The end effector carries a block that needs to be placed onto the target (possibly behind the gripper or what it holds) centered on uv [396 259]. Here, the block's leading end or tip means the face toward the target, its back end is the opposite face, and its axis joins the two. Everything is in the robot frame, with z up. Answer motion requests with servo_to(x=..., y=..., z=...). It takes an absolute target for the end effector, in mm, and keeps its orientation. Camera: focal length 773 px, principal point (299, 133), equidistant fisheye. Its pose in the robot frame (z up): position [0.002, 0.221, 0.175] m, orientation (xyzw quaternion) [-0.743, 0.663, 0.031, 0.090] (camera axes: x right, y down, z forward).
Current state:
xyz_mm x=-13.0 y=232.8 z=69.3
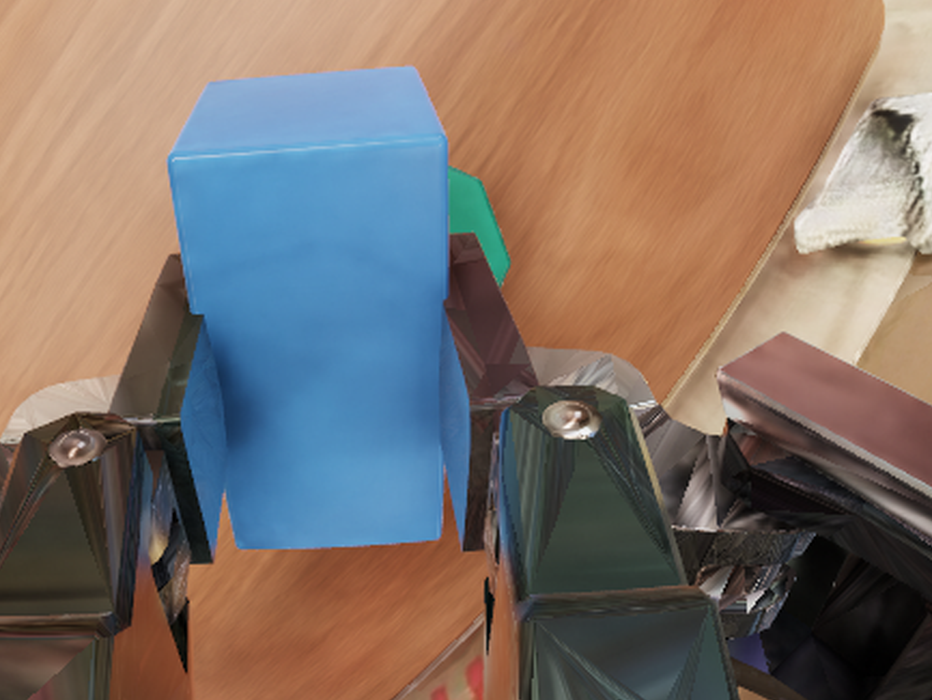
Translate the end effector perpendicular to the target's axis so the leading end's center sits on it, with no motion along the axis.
servo_to(x=-12.1, y=223.0, z=69.3)
